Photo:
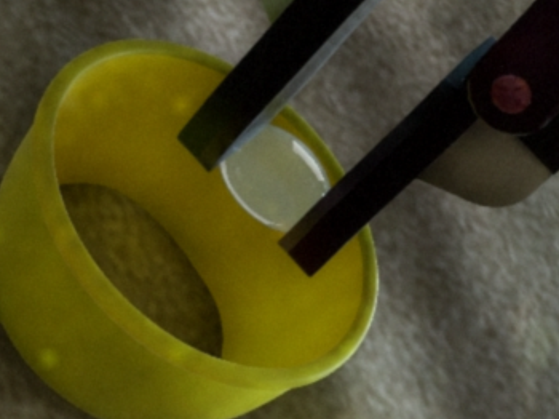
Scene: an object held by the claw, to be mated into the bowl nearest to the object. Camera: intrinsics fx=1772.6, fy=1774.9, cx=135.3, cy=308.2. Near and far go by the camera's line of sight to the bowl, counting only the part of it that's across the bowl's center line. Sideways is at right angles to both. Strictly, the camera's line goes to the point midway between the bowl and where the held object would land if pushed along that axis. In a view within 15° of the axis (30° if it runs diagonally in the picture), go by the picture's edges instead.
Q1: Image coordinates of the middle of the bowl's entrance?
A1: (217, 202)
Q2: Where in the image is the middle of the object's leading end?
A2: (262, 190)
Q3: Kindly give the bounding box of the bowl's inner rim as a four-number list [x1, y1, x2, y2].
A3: [55, 50, 366, 366]
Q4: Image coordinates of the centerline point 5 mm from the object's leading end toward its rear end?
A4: (282, 169)
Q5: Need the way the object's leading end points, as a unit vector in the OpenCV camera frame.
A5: [-0.56, 0.57, 0.60]
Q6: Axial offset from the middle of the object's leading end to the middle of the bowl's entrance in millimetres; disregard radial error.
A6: 2 mm
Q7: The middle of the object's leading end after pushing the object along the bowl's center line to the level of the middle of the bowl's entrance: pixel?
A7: (252, 199)
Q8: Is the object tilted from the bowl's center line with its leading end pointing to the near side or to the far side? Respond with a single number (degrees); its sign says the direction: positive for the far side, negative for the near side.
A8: -8
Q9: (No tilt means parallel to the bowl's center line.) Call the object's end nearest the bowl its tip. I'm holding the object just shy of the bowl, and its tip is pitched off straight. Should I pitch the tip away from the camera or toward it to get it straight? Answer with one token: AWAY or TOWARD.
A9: AWAY
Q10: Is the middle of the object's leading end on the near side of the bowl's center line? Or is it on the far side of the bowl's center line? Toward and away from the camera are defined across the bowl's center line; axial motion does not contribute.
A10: Far side
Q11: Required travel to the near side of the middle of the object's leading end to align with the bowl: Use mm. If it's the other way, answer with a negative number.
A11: 6
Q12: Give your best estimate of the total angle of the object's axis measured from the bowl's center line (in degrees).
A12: 8
